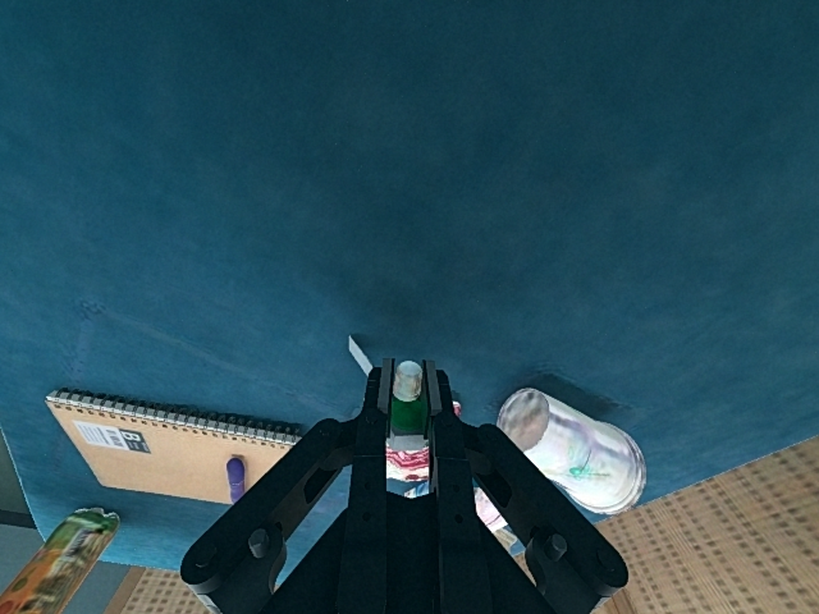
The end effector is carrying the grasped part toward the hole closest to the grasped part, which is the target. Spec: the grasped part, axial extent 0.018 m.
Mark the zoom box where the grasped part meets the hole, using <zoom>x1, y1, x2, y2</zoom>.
<zoom>350, 330, 480, 460</zoom>
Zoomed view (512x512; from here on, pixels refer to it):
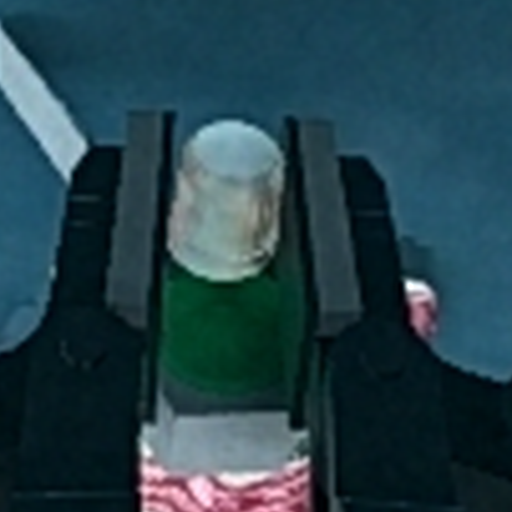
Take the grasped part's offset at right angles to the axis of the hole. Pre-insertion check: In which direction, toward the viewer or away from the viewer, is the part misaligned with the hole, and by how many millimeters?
Away from the viewer, 8.9 mm
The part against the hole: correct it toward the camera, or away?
toward the camera
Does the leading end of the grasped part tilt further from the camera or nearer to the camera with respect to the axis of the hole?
Nearer
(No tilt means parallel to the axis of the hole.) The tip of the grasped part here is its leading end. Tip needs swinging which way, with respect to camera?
Away from the camera.
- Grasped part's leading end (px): (221, 239)
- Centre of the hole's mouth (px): (228, 320)
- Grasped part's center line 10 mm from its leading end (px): (229, 189)
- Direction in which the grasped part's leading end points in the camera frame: [-0.12, 0.86, 0.49]
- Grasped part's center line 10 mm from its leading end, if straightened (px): (228, 194)
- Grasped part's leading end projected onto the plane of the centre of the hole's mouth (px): (216, 266)
